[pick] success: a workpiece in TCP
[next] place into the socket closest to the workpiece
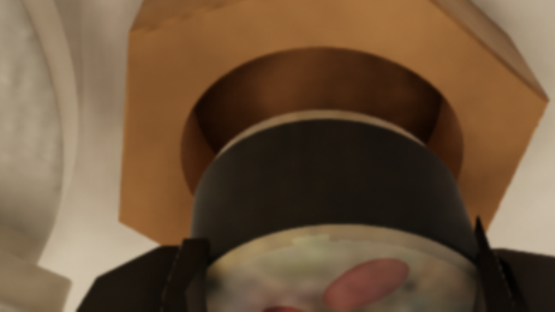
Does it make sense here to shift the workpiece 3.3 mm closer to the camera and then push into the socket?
No. Swing the workpiece's back end 4° closer to the camera, pivoting on its leading end. Then make that move, and push it straight in.
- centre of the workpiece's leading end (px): [322, 193]
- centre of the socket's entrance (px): [321, 167]
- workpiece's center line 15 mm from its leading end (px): [329, 283]
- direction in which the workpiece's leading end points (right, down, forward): [-0.02, -0.60, 0.80]
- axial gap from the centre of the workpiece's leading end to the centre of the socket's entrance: 1.6 mm
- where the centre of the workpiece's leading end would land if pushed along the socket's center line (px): [322, 186]
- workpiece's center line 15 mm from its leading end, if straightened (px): [328, 278]
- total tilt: 4°
